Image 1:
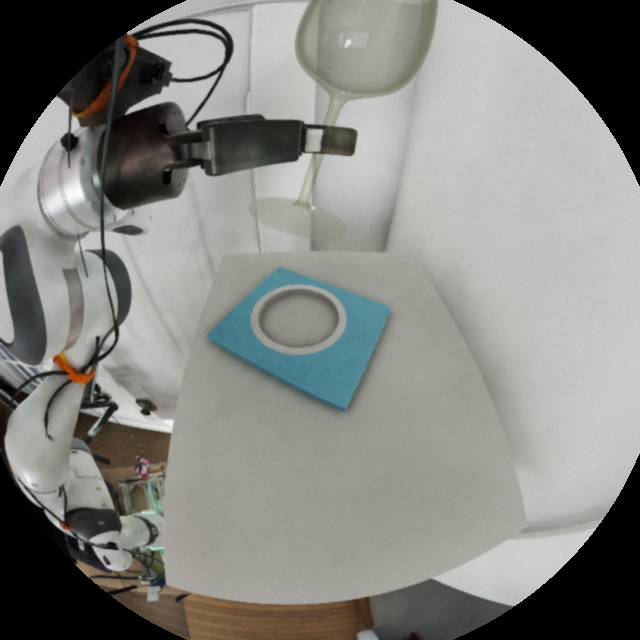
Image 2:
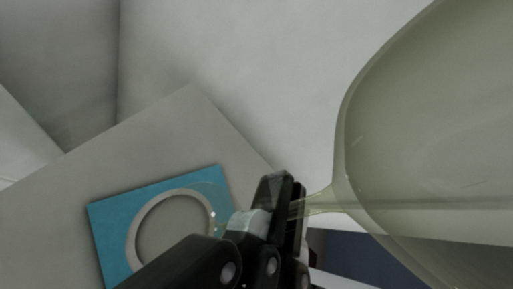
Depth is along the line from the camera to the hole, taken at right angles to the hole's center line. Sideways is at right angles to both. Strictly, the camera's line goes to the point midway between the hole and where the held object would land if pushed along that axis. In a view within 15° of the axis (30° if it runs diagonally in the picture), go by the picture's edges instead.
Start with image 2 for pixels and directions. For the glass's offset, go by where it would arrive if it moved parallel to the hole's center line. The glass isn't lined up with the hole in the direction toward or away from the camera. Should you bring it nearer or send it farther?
Farther

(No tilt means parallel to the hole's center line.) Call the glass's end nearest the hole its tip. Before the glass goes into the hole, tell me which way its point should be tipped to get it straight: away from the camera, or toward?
Away

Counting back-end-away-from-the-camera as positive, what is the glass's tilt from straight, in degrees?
2 degrees

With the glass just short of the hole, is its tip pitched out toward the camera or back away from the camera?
Out toward the camera

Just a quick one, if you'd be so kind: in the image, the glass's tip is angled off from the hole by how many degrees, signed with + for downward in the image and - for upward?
+15°

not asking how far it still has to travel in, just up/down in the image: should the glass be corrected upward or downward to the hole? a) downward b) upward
a

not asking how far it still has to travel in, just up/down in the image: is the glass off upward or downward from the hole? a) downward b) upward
b

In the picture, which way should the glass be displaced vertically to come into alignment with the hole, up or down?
Down
